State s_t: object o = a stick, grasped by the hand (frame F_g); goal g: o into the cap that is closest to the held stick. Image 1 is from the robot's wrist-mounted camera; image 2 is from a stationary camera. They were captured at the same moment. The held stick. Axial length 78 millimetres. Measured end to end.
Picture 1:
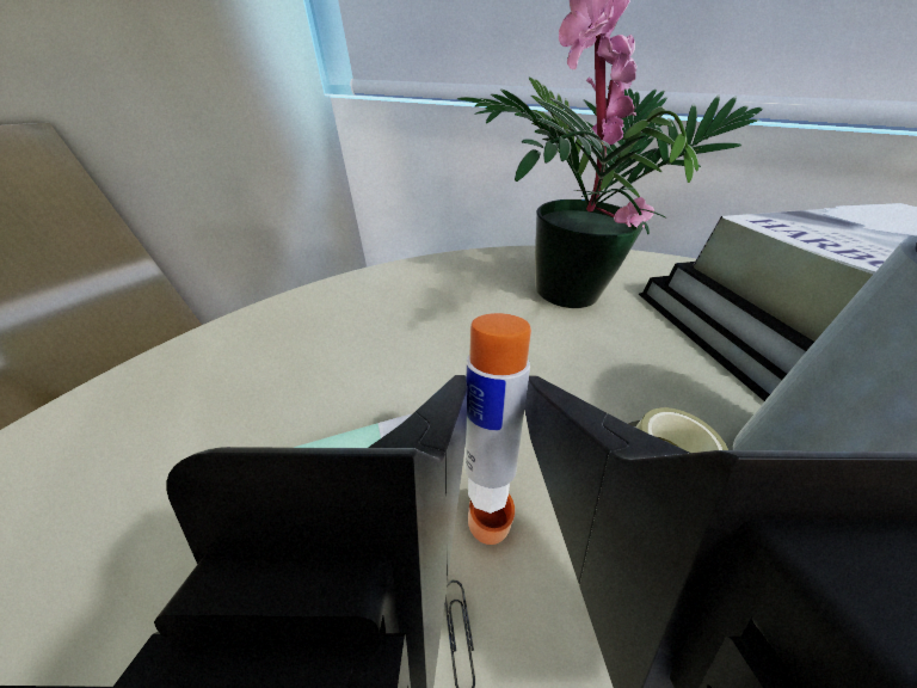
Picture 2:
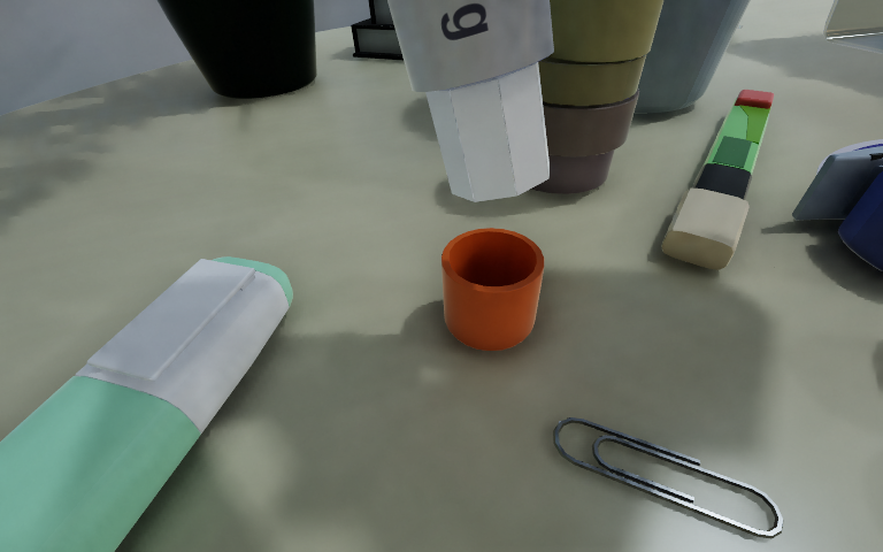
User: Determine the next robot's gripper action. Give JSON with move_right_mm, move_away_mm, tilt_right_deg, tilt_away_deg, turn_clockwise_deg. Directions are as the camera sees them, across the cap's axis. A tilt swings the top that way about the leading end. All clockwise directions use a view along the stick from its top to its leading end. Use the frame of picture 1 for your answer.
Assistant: {"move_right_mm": 2.8, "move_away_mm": 3.7, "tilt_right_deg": 5, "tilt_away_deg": -14, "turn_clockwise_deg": 0}
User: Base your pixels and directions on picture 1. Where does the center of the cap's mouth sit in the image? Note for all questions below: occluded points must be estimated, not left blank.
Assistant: [492, 506]
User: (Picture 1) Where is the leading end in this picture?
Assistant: [488, 494]
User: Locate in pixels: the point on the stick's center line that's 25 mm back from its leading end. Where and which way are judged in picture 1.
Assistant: [491, 450]
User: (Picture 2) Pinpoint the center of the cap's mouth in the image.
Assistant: [492, 257]
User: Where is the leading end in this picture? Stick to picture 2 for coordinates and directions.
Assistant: [500, 178]
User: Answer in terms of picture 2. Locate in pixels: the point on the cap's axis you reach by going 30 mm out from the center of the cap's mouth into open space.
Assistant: [500, 110]
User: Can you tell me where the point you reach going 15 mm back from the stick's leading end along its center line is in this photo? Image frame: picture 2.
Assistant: [482, 82]
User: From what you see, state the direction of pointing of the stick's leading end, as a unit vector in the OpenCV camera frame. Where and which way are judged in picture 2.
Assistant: [0.25, 0.80, 0.54]
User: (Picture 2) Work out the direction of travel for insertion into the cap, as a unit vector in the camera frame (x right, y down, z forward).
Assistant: [0.04, 0.75, 0.66]
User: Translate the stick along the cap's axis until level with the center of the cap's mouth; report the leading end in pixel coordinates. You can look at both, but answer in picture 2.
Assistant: [494, 271]
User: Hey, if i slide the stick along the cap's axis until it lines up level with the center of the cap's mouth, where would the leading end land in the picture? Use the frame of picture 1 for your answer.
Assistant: [484, 512]
